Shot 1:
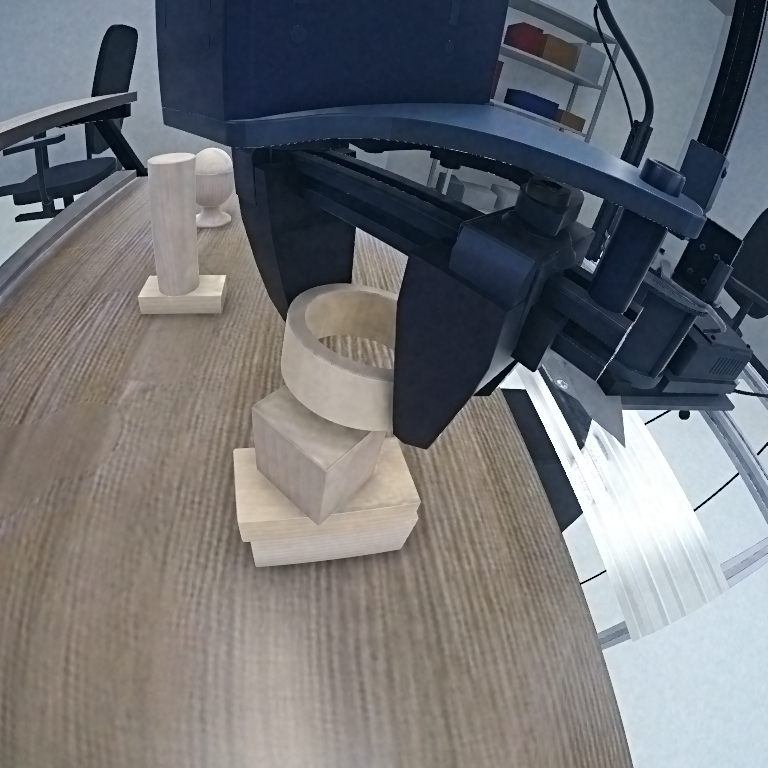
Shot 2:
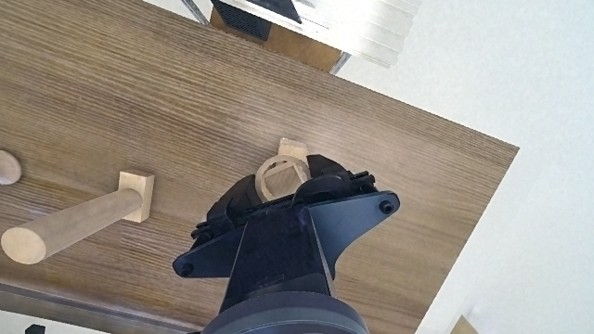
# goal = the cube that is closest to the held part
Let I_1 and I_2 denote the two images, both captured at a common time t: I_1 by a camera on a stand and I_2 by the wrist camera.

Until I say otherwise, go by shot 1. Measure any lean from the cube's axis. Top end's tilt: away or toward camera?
away
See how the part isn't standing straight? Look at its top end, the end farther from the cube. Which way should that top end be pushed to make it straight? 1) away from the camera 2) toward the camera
2
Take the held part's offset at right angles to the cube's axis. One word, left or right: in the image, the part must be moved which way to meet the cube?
left
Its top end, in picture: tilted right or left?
right
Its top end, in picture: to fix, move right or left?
left
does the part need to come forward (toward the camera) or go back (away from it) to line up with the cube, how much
forward, 3.8 mm
